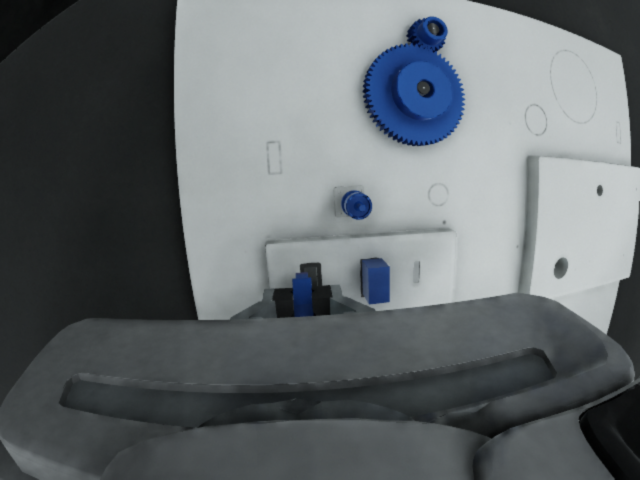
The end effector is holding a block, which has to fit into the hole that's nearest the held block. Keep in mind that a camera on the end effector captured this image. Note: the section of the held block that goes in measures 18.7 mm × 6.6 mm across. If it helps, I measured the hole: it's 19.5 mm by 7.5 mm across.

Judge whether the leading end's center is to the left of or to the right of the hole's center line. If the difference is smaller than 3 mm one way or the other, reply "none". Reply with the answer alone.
Left

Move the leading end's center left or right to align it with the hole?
Right

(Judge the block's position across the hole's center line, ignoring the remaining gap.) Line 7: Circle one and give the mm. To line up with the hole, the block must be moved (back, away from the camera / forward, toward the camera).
Back, away from the camera, 2 mm

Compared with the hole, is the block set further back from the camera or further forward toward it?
Further forward

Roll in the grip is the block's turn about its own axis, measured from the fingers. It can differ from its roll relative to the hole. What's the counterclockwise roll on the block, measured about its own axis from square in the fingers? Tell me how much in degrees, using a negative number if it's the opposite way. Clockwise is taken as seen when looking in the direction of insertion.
0

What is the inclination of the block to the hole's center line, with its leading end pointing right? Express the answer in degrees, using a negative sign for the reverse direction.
1

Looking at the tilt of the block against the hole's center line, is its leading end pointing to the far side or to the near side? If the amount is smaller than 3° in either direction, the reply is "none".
Near side

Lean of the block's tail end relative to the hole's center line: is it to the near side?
No
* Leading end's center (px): (302, 287)
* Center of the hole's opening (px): (311, 283)
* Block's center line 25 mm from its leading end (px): (303, 311)
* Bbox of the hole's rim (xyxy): [303, 266, 318, 298]
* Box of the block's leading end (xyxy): [295, 272, 309, 302]
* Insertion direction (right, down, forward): [-0.07, -0.21, 0.97]
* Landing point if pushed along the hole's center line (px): (302, 281)
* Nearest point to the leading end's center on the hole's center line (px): (312, 289)
